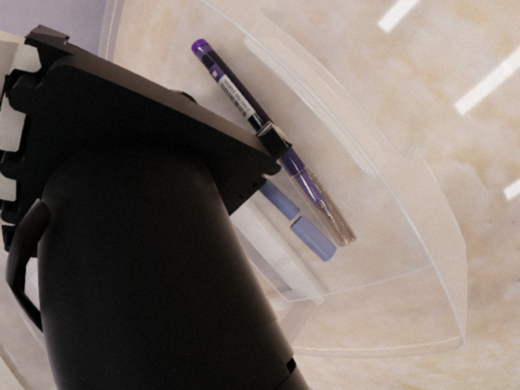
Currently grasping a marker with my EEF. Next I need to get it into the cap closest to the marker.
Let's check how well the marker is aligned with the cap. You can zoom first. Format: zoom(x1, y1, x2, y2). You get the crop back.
zoom(230, 160, 330, 260)
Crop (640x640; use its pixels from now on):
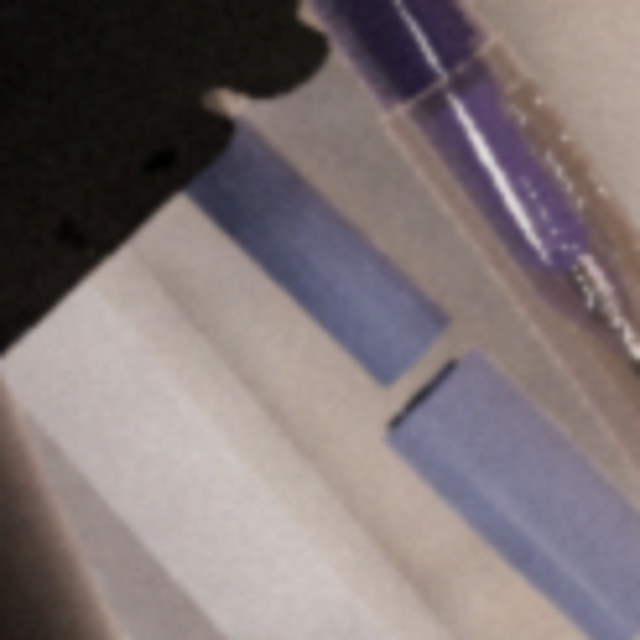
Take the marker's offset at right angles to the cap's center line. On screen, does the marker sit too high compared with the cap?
Yes
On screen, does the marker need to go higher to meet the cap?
No
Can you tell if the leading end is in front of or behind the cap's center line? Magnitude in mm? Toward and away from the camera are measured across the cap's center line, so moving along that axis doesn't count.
Can't tell exactly from this view: somewhere between 9.0 mm in front and 19.0 mm behind. I'd look again from closer, or from another side.
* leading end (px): (419, 354)
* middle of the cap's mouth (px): (422, 394)
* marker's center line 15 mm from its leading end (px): (302, 240)
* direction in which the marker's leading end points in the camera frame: [0.71, 0.69, -0.10]
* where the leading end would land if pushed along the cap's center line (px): (441, 376)
